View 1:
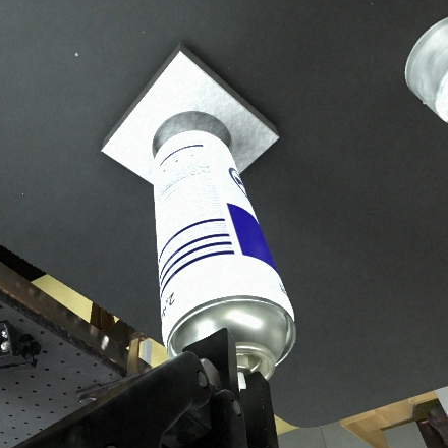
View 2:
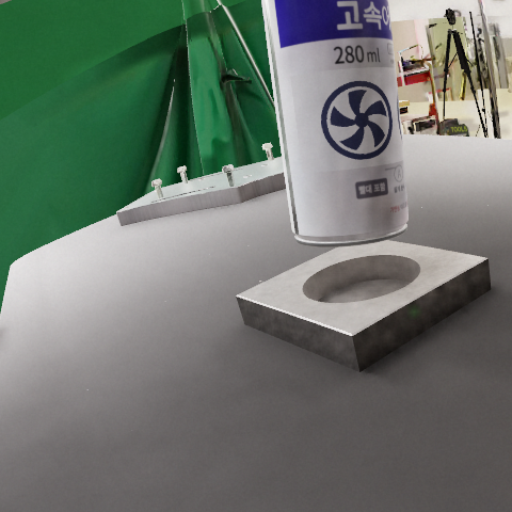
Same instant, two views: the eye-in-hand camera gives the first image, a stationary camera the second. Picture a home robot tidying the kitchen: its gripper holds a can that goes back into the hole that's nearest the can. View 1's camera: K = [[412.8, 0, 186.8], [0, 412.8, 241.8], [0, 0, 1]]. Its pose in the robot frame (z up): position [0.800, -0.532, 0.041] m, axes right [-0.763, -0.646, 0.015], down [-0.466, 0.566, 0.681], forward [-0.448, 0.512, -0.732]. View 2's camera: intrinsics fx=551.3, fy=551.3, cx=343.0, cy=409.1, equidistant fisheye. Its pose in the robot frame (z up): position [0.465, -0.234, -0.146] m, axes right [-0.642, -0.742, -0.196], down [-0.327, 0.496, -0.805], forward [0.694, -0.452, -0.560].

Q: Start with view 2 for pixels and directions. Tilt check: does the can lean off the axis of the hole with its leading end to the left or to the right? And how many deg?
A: left, 5.4°
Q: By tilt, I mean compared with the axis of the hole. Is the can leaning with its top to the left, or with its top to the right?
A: Top to the right
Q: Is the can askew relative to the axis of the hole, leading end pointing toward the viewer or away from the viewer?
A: toward
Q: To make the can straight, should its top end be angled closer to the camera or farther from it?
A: It should be angled closer to the camera.
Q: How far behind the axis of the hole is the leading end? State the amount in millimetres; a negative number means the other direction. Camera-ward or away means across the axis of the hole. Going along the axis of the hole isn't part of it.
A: 0.0
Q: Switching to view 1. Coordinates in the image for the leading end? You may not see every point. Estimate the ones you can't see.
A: (192, 166)
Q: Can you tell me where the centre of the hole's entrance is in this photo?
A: (192, 149)
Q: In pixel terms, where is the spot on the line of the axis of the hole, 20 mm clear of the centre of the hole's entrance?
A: (192, 162)
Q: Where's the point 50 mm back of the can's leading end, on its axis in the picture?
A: (200, 201)
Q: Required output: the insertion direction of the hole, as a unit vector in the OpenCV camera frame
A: [-0.01, -0.68, 0.73]
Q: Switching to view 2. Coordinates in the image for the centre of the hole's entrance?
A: (360, 276)
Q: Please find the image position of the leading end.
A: (351, 233)
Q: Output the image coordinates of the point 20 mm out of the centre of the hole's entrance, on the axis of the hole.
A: (353, 242)
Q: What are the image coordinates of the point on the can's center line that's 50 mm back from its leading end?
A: (340, 138)
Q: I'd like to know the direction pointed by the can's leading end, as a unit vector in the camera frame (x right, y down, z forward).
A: [0.11, 0.85, 0.51]
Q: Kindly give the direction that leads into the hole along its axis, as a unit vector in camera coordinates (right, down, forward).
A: [0.20, 0.80, 0.56]
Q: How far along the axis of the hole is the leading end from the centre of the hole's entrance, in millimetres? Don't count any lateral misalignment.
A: 25.1 mm
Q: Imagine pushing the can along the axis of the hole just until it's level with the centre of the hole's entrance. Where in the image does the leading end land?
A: (360, 276)
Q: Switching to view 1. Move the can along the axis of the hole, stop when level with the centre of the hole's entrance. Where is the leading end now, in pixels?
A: (191, 149)
